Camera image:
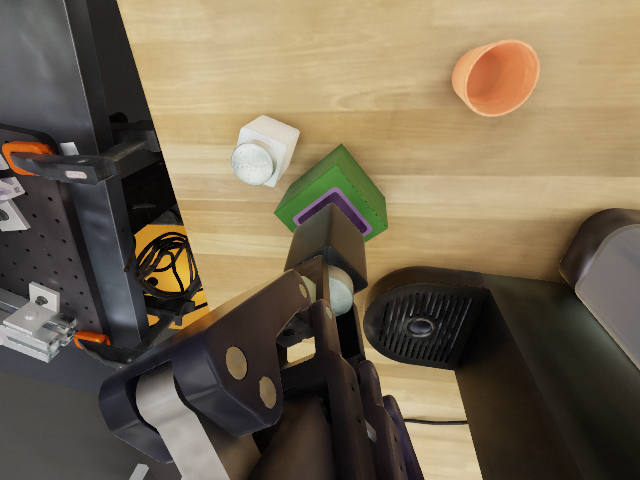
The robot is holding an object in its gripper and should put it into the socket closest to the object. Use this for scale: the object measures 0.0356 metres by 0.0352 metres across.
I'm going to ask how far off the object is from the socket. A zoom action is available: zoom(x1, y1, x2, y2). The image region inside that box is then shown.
zoom(270, 130, 410, 270)
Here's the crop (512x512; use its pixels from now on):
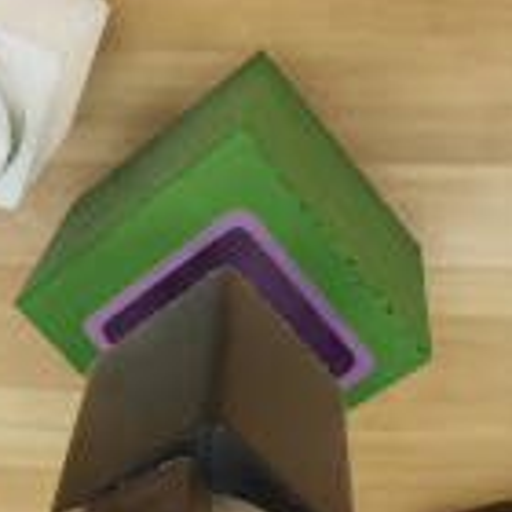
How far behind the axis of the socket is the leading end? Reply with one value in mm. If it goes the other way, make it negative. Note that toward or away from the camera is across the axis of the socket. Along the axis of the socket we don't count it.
-8.4
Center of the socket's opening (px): [227, 345]
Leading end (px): [217, 377]
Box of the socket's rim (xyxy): [95, 220, 362, 456]
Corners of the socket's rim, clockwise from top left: [95, 328], [239, 220], [362, 363], [216, 456]
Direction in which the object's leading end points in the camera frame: [0.07, -0.54, 0.84]
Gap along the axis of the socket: 27.7 mm
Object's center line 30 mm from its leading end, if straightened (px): [197, 468]
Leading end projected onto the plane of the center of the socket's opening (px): [231, 310]
